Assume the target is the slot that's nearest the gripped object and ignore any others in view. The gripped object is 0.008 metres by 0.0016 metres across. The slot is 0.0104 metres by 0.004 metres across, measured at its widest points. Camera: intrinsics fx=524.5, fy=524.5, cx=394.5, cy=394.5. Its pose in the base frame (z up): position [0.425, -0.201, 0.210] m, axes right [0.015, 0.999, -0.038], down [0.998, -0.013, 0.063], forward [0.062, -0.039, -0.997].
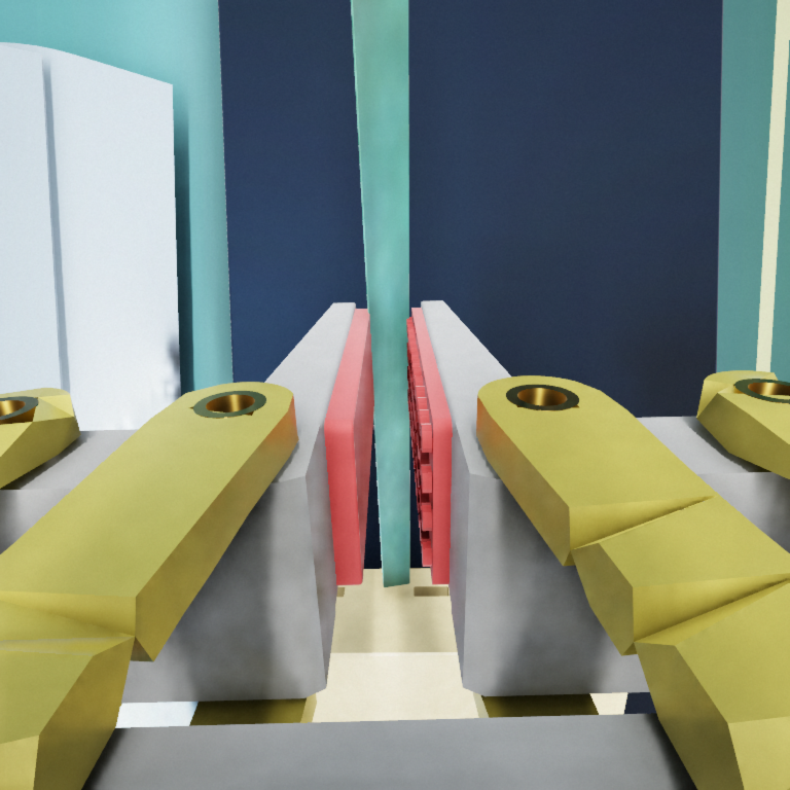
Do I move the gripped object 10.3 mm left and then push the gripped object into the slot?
Not yet. That move goes the wrong way. Swing the gripped object's rear end 15° away from the camera, pivoting on its leading end. Turn it 10° clockwise, as seen from its rear end. Shift the gripped object 10.3 mm right. Then slide it straight in.
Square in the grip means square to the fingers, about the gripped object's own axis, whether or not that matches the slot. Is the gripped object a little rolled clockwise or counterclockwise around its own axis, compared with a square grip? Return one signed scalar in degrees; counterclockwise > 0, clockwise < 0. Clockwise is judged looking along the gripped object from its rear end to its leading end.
+8
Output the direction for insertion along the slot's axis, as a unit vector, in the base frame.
[0.95, 0.00, -0.31]
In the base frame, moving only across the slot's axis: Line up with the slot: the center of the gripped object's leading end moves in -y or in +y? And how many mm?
+y, 10.3 mm
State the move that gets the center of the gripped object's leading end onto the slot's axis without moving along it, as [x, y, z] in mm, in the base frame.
[0.0, 10.3, 0.1]
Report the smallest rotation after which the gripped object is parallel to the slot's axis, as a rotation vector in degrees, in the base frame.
[0, -15, 1]
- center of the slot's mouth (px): [431, 591]
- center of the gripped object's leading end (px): [396, 583]
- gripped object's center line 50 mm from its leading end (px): [392, 461]
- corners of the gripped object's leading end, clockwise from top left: [382, 583], [409, 579], [410, 584], [383, 588]
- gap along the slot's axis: 2.8 mm
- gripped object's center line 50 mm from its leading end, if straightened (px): [391, 432]
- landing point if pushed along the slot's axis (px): [396, 591]
